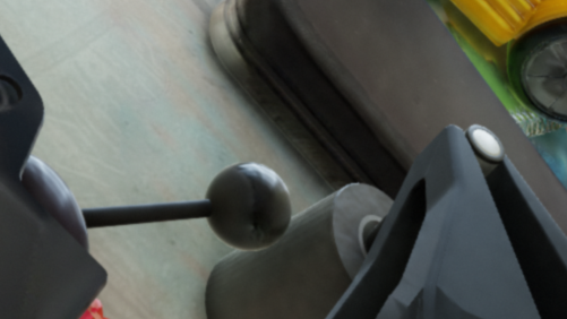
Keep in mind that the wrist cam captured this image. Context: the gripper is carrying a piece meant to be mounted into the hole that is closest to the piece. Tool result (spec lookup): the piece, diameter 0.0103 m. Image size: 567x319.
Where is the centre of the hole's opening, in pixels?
(382, 247)
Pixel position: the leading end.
(379, 252)
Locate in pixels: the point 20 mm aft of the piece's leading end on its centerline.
(425, 205)
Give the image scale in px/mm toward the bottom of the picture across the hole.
4.0
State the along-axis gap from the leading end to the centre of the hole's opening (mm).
1.1 mm
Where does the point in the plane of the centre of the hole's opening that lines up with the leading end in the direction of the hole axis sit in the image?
(376, 253)
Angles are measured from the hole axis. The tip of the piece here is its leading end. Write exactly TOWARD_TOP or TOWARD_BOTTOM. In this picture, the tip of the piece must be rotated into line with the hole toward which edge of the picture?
TOWARD_TOP
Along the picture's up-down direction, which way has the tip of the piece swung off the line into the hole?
Downward
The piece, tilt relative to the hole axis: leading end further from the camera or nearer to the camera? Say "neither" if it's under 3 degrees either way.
further
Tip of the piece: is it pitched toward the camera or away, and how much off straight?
Away, 9.4°
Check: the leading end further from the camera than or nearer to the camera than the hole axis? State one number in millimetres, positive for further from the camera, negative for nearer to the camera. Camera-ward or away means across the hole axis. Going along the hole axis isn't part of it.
-3.6
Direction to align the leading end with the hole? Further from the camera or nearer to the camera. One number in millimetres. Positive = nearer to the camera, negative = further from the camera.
-3.6
